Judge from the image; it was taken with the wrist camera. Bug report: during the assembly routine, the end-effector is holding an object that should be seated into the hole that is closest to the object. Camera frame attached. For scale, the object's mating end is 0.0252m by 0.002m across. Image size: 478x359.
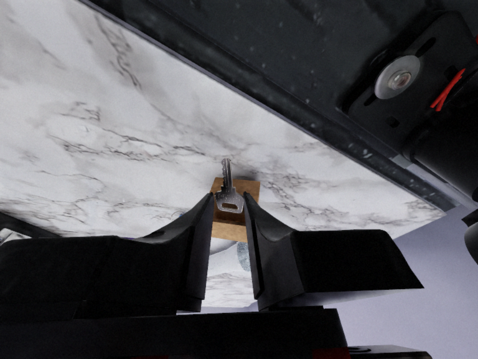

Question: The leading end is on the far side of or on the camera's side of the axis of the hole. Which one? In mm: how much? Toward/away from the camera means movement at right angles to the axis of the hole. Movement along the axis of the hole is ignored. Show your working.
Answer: Leading end at [230, 211], hole at [230, 216]
Gap along the axis ≈ 7.8 mm
Pushed straight in, it lands at [230, 216]
Its miss has a component of 0.5 px away from the camera
Scale that way ≈ 0.93 px/mm
Offset = 0.5 / 0.93 = 0.5 mm
Answer: far side, 0.5 mm
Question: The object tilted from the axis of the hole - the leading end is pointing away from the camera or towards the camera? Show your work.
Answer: Leading end at [230, 211]
50 mm back along its center line: [225, 159]
If it were straight, that would be at [225, 168]
The difference has a component of 9.5 px away from the camera
At about 0.89 px/mm, that's 9.5 / 0.89 = 10.7 mm
Its rear end leans asin(10.7 / 50) = 12° that way, so its leading end points towards the camera
Answer: towards
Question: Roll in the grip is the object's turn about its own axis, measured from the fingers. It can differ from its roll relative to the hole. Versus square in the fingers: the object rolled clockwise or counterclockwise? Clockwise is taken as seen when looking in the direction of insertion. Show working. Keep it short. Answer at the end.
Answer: Across its leading end, its midline runs from [219, 209] to [241, 213]
Square in the fingers, that would run from [218, 211] to [242, 210]
So it's rolled about 17° clockwise
Answer: clockwise
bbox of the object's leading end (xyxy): [218, 208, 242, 214]
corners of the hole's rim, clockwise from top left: [215, 211], [248, 215], [247, 223], [213, 218]
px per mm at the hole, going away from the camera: 0.9
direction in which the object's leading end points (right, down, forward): [0.04, 0.85, 0.53]
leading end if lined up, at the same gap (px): [230, 211]
